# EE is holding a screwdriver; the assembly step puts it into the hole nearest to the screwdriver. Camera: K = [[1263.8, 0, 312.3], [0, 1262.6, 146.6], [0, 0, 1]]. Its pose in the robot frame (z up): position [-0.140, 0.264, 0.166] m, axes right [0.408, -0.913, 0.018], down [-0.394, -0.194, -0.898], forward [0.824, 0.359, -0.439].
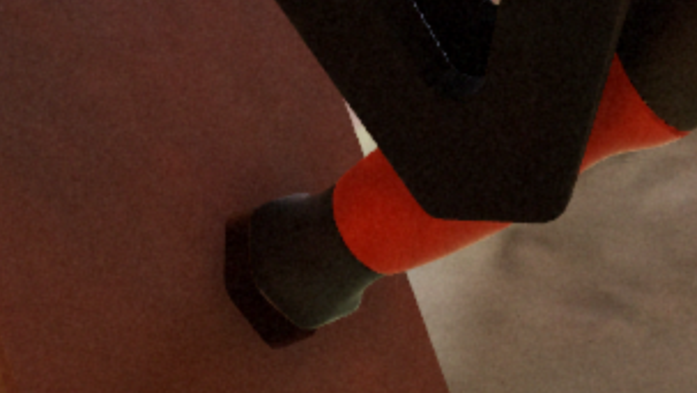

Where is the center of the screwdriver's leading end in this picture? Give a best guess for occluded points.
(284, 271)
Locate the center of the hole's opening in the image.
(272, 275)
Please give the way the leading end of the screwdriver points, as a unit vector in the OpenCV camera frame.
[-0.68, 0.43, 0.59]
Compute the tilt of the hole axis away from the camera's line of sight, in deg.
53.4°
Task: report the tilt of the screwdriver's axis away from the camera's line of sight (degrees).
49.9°
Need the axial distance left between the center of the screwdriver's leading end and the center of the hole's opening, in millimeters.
1.7 mm
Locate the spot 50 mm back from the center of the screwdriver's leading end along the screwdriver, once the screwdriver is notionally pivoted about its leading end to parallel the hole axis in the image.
(664, 131)
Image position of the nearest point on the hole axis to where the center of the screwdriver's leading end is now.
(283, 271)
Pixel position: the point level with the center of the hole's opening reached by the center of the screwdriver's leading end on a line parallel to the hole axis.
(273, 275)
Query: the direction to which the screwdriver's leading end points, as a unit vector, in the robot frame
[0.04, 0.75, -0.66]
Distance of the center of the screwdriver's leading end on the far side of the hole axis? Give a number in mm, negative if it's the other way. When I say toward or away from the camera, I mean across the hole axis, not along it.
0.2
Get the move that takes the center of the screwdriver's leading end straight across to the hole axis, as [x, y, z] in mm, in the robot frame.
[-0.2, 0.1, 0.1]
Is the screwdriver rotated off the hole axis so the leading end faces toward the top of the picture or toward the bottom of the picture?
down
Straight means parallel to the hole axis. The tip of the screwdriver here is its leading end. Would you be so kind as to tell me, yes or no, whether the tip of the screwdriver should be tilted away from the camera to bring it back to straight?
No
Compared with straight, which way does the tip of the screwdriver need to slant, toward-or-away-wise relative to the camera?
Toward the camera
